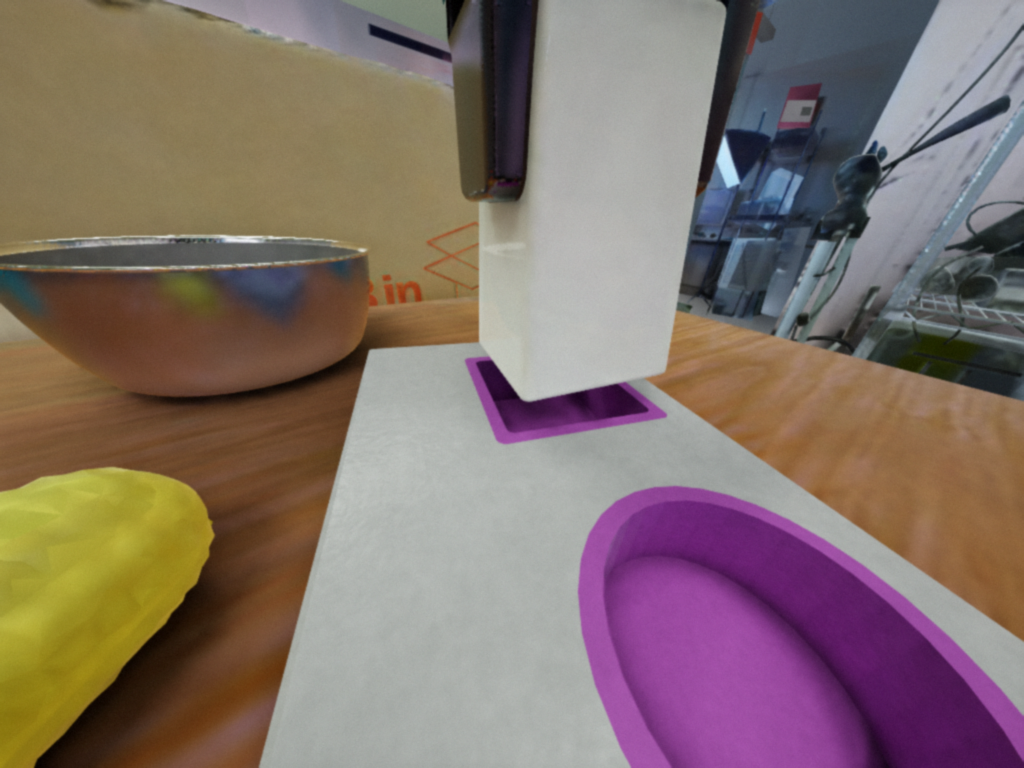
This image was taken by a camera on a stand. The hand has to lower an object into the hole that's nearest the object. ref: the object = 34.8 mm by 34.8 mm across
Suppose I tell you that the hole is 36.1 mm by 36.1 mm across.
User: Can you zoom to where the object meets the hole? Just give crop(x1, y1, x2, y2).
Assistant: crop(250, 0, 880, 630)
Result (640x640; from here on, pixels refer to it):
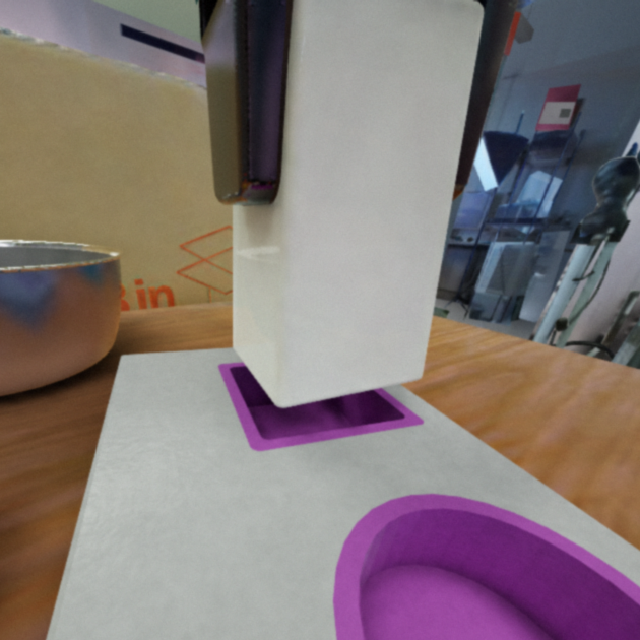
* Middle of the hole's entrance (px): [307, 389]
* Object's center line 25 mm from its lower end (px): [324, 253]
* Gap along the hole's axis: 8.9 mm
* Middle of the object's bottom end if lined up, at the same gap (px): [311, 359]
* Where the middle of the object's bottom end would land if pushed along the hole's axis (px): [311, 393]
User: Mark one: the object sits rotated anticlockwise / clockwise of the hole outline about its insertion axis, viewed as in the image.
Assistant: anticlockwise
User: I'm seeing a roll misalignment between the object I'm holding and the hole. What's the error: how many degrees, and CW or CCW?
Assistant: 3° CCW
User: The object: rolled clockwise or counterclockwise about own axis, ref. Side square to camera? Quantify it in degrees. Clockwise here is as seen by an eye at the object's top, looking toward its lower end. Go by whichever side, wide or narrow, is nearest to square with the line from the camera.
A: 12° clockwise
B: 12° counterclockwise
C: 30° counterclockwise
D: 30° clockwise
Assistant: C
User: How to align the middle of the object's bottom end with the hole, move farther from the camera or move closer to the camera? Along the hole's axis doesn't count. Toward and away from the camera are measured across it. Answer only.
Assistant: Farther
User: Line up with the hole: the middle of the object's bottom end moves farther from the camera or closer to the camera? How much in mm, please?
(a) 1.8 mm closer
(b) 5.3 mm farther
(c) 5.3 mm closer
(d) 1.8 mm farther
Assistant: d
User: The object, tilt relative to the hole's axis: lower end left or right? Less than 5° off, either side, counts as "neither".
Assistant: neither
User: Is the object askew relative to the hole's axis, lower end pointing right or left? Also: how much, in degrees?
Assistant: 4° right
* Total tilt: 4°
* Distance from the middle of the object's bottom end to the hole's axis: 2.2 mm
